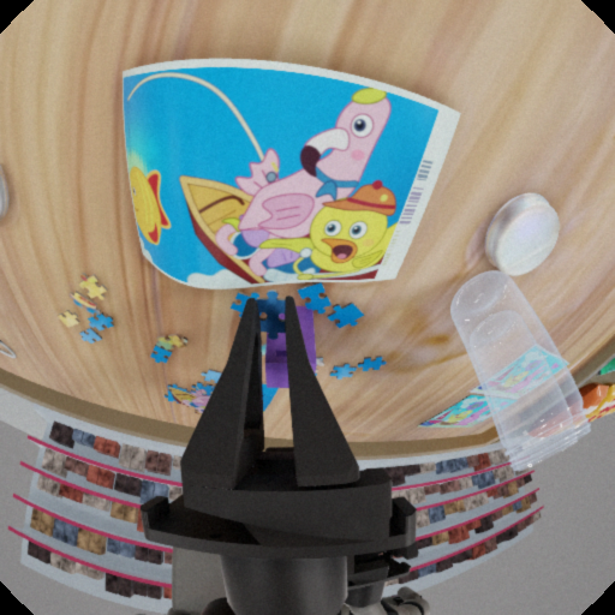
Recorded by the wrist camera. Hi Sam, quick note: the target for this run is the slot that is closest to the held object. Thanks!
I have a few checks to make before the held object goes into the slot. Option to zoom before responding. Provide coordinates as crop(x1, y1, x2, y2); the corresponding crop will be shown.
crop(210, 280, 340, 410)
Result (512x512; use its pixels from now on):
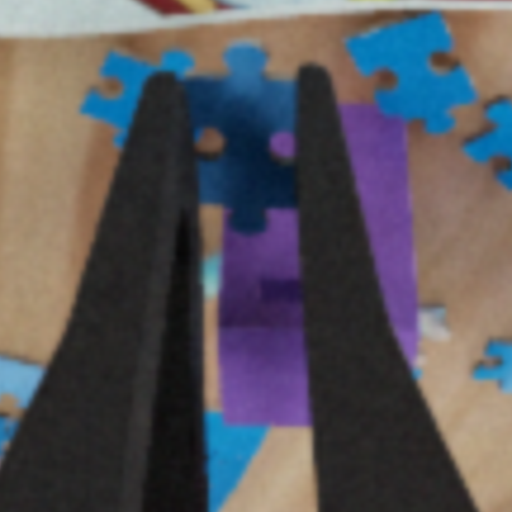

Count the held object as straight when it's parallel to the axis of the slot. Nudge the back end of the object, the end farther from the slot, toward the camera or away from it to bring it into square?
Toward the camera

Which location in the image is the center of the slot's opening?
[319, 290]

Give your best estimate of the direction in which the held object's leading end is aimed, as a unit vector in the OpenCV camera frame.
[-0.07, 0.80, 0.60]

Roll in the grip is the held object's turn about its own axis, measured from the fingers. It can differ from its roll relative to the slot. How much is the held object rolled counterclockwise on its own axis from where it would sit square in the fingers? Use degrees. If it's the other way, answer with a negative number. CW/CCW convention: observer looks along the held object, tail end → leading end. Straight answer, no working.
-1.5

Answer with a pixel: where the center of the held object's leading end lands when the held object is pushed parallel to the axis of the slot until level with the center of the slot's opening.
[249, 283]

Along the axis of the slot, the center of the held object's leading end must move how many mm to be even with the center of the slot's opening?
12.1 mm

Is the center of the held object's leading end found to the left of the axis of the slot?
yes

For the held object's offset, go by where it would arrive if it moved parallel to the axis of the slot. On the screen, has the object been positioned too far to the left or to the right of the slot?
It has been positioned too far to the left.

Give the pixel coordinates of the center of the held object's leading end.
[248, 230]

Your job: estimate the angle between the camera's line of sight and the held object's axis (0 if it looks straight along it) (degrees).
46.5

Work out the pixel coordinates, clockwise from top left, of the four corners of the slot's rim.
[257, 277], [380, 279], [381, 303], [257, 300]
